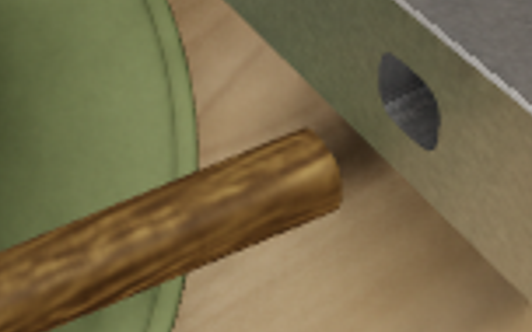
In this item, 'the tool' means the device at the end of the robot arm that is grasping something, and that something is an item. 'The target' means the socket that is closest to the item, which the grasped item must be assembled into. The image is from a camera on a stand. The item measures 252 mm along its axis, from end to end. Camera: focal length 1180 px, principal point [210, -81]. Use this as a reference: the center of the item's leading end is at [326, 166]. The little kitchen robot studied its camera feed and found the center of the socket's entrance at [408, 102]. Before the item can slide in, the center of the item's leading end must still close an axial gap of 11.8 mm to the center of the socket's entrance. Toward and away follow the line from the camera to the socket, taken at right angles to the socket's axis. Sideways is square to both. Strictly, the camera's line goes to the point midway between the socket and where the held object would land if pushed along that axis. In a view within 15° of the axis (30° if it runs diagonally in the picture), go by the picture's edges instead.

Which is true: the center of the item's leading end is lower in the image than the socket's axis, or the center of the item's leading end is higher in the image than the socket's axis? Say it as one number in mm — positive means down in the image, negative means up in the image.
1.7

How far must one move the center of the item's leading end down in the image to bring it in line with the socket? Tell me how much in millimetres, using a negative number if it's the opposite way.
-1.7

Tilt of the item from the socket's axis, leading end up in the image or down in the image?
down

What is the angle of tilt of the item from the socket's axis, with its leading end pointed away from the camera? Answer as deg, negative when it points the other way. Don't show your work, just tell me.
-4

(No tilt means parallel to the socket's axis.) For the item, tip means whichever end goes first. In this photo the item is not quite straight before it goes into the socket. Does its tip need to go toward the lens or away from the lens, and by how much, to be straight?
Away from the lens, 4°

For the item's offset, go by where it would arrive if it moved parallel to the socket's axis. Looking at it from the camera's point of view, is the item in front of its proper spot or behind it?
front
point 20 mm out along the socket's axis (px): [240, 192]
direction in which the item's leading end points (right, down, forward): [0.91, -0.30, 0.30]
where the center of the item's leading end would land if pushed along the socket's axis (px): [423, 113]
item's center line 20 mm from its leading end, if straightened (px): [141, 266]
